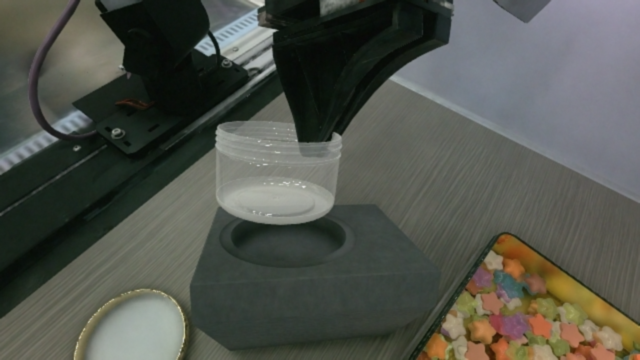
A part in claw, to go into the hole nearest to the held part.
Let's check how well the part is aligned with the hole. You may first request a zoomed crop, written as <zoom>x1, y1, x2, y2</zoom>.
<zoom>150, 60, 410, 320</zoom>
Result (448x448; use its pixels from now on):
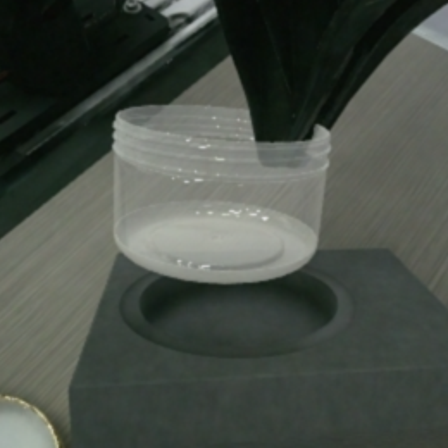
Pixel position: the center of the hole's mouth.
(240,296)
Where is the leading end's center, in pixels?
(217,246)
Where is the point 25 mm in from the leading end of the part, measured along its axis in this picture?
(221,188)
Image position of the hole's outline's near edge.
(241,346)
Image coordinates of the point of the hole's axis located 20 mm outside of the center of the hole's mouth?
(241,252)
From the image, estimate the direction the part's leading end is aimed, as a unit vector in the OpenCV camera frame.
[-0.10, 0.95, 0.29]
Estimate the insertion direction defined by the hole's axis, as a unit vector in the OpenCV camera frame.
[-0.05, 0.96, 0.27]
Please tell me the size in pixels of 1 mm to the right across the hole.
2.4
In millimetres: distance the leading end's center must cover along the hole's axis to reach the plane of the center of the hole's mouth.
22 mm
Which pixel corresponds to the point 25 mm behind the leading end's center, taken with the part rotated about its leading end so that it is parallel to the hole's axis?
(218,188)
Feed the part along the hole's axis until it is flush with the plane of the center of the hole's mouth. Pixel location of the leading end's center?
(216,295)
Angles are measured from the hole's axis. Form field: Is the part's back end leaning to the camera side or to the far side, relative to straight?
The back end leans 2° to the camera side.
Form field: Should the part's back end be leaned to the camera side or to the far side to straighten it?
The back end should be leaned 2° to the far side.
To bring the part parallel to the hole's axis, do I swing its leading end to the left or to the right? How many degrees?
right, 3°
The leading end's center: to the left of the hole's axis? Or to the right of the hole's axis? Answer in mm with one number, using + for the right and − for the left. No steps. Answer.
-10
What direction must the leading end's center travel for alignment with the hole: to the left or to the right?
right
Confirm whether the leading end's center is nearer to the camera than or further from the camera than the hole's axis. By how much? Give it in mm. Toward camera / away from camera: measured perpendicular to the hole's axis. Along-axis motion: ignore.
further, 2 mm
